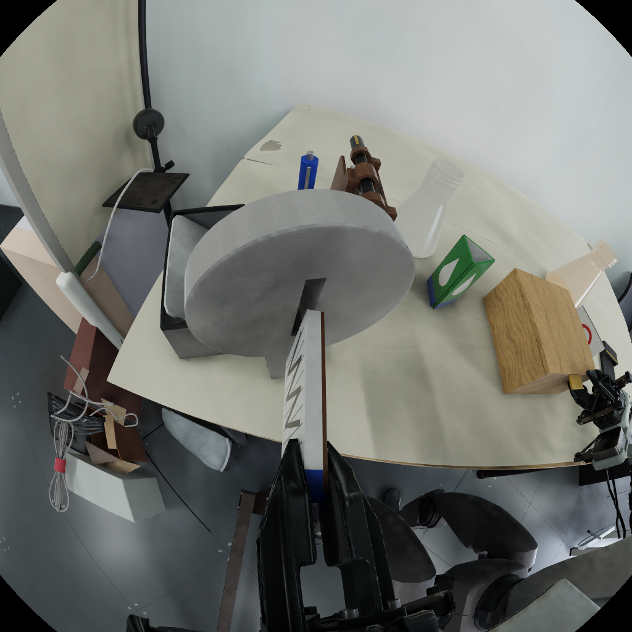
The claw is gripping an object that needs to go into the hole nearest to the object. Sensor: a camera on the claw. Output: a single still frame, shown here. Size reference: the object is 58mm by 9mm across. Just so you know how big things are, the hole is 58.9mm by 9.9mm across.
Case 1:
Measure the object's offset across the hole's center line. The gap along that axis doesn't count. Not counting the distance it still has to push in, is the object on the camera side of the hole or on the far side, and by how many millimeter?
On the far side, 16.0 mm.
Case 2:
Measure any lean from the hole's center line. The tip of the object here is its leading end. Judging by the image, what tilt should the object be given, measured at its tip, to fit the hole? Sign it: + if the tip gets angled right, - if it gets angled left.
-13.2°
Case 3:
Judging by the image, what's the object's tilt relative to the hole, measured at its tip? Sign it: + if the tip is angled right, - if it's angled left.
13.2°
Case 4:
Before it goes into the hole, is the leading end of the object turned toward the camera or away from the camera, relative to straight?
away
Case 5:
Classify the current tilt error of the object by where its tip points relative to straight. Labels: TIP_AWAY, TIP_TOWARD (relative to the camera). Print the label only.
TIP_AWAY
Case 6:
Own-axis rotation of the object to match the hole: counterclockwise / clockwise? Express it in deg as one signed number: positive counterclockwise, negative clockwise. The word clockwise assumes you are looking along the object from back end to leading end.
4.9
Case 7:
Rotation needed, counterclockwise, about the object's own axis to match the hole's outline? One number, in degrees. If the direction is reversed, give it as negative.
4.9
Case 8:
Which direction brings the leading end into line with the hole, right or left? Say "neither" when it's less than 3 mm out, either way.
right
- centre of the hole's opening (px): (305, 311)
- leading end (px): (302, 340)
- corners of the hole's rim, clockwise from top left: (305, 279), (326, 277), (305, 334), (290, 336)
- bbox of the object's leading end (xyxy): [285, 308, 324, 364]
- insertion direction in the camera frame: [-0.25, -0.86, 0.44]
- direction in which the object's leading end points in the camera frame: [0.00, -0.79, 0.61]
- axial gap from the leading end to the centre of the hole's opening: 9.2 mm
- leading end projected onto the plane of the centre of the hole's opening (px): (298, 326)
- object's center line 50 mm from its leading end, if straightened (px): (324, 425)
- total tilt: 17.3°
